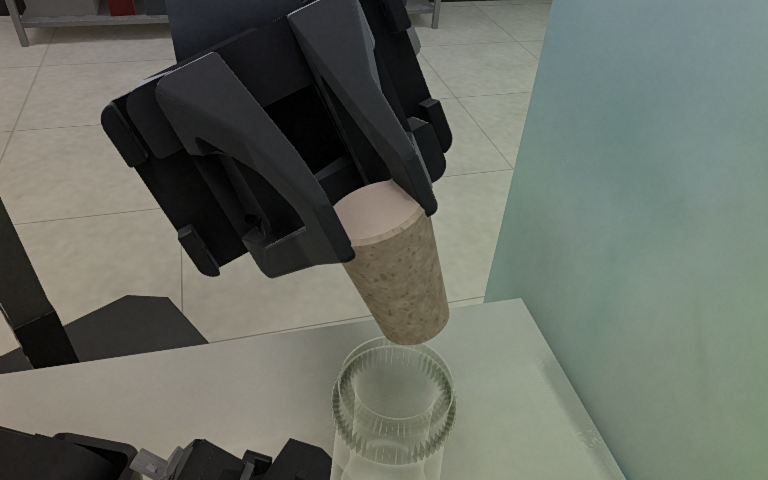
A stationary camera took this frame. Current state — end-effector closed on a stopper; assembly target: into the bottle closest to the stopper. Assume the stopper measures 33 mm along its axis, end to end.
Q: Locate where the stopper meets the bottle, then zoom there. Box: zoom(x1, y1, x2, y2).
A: zoom(280, 120, 630, 470)
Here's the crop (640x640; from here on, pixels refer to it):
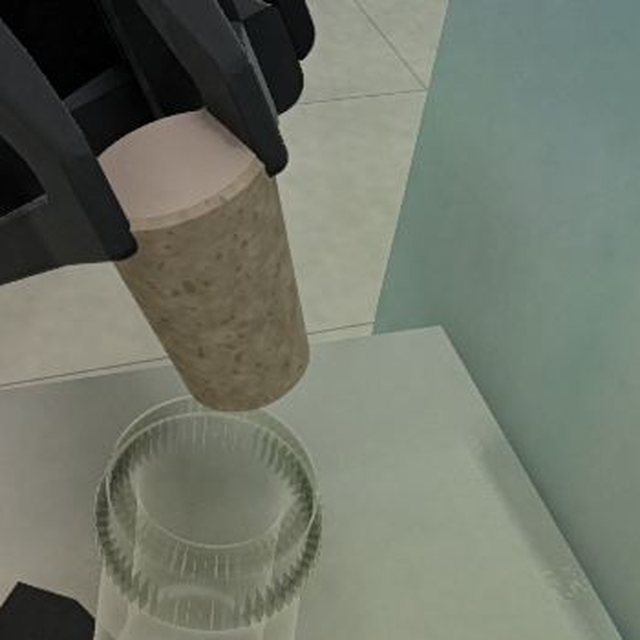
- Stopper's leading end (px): [249, 368]
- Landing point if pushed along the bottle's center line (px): [241, 425]
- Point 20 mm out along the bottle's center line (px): [225, 369]
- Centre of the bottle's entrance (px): [213, 470]
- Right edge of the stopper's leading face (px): [312, 360]
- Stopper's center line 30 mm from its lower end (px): [179, 185]
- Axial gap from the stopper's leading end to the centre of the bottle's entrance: 11.8 mm
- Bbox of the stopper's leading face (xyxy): [188, 323, 311, 417]
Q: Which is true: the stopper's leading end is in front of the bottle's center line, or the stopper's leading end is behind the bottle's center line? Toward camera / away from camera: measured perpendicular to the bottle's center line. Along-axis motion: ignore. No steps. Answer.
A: Behind
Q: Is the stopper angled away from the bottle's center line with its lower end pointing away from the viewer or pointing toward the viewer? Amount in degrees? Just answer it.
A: Toward, 2°
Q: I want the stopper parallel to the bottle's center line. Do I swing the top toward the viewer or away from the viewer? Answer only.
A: Toward
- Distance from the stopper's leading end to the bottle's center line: 8.5 mm
